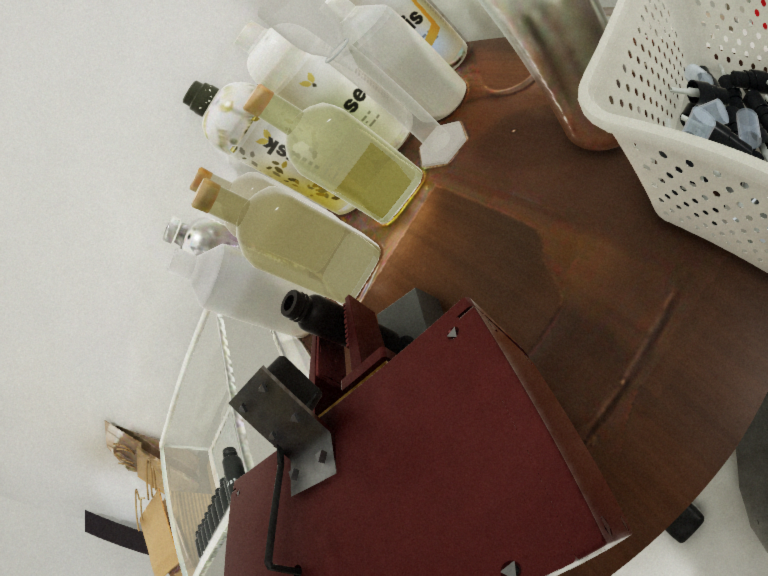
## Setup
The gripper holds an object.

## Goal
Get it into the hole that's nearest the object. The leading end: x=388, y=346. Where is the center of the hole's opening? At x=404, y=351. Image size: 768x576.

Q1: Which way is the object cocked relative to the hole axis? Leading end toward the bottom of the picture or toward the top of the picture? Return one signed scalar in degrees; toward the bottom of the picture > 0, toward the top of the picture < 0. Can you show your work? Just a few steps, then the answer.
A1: Leading end at x=388, y=346
50 mm back along its center line: x=338, y=324
If it were straight, that would be at x=334, y=329
The difference has a component of 5.5 px toward the top of the picture
At about 1.59 px/mm, that's 5.5 / 1.59 = 3.5 mm
Its tail end leans asin(3.5 / 50) = 4° that way, so its leading end points toward the bottom of the picture
Answer: 4
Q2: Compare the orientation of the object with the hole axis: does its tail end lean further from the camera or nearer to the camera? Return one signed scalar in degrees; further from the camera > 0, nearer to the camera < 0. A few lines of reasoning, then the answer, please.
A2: If it were straight, the object would be seen about 46° from end-on
It's seen about 43° from end-on
Its tail end leans 46 - 43 = 3° nearer to the camera, so its leading end points further from the camera
Answer: -3
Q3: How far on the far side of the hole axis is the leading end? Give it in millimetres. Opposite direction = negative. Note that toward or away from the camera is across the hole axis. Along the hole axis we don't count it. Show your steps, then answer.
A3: Leading end at x=388, y=346, hole at x=404, y=351
Gap along the axis ≈ 9.2 mm
Pushed straight in, it lands at x=397, y=348
Its miss has a component of 7.2 px further from the camera
Scale that way ≈ 0.99 px/mm
Offset = 7.2 / 0.99 = 7.3 mm
Answer: 7.3
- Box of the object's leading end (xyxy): [376, 330, 401, 361]
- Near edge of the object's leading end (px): x=400, y=349
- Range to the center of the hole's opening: 24.4 cm
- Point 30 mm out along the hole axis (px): x=374, y=342
